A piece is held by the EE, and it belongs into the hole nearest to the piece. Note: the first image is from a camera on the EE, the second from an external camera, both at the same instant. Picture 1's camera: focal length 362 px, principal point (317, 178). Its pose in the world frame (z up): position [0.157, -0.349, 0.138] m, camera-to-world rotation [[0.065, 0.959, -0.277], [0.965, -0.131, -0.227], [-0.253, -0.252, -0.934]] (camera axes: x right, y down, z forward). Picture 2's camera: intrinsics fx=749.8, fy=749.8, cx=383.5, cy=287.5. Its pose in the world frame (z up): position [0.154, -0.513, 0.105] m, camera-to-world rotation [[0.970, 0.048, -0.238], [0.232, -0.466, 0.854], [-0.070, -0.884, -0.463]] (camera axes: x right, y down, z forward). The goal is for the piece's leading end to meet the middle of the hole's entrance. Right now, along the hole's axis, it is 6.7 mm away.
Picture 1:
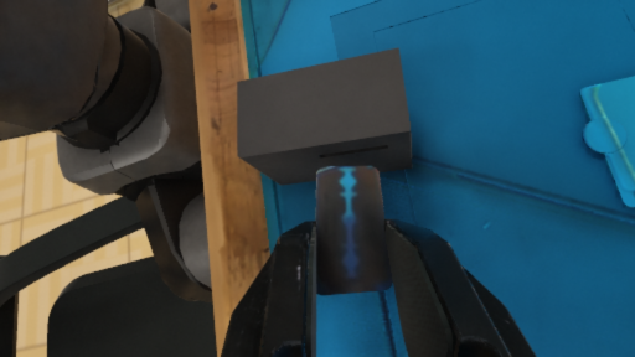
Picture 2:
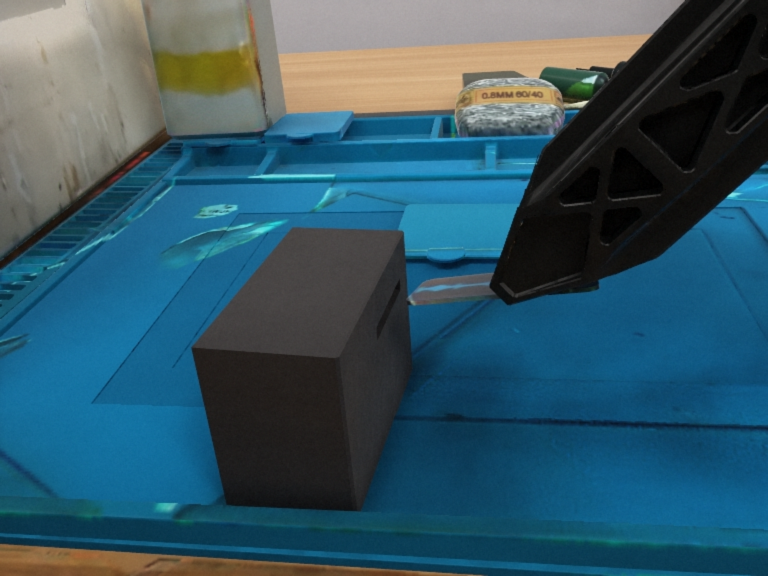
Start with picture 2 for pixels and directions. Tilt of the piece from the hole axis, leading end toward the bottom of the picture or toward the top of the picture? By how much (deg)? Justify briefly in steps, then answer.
Leading end at (414, 292)
10 mm back along its center line: (457, 288)
If it were straight, that would be at (457, 294)
The difference has a component of 5.8 px toward the top of the picture
At about 4.45 px/mm, that's 5.8 / 4.45 = 1.3 mm
Its tail end leans asin(1.3 / 10) = 7° that way, so its leading end points toward the bottom of the picture
=> 7 degrees down
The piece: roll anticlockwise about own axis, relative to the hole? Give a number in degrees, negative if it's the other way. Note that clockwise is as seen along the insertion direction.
-14
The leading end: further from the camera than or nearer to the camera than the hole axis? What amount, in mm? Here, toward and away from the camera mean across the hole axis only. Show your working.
Picture 2: leading end at (414, 292), hole at (389, 307)
Picture 1: leading end at (347, 166), hole at (352, 151)
Let g be the gap along the axis, d the offset away from picture 2's camera, and s the offset downward in picture 2
s ≈ -3.9 mm
In picture 2 it looks 5.6 mm out along the axis: 0.97 g + 0.23 d = 5.6
In picture 1 it looks -2.2 mm across the axis (right is positive): 0.93 d - 0.37 s = -2.2
Solving: g = 6.7 mm, d = -3.9 mm
=> 3.9 mm nearer
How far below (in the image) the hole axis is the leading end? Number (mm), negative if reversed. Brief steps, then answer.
Leading end at (414, 292), hole at (389, 307)
Gap along the axis ≈ 6.7 mm
Pushed straight in, it lands at (386, 290)
Its miss has a component of 16.8 px toward the top of the picture
Scale that way ≈ 4.29 px/mm
Offset = 16.8 / 4.29 = 3.9 mm
=> -3.9
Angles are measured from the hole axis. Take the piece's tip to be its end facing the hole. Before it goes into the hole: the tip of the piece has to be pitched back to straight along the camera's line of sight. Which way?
Toward the lens
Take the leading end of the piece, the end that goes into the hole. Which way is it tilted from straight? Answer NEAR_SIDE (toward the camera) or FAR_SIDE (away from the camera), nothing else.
FAR_SIDE
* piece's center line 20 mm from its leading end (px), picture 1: (349, 224)
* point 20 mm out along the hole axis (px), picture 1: (358, 207)
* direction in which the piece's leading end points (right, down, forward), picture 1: [0.00, -0.91, 0.42]
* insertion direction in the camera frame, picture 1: [-0.06, -0.96, 0.28]
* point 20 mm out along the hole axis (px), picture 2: (473, 312)
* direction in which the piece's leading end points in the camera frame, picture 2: [-0.94, 0.09, 0.33]
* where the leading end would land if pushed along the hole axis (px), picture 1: (345, 147)
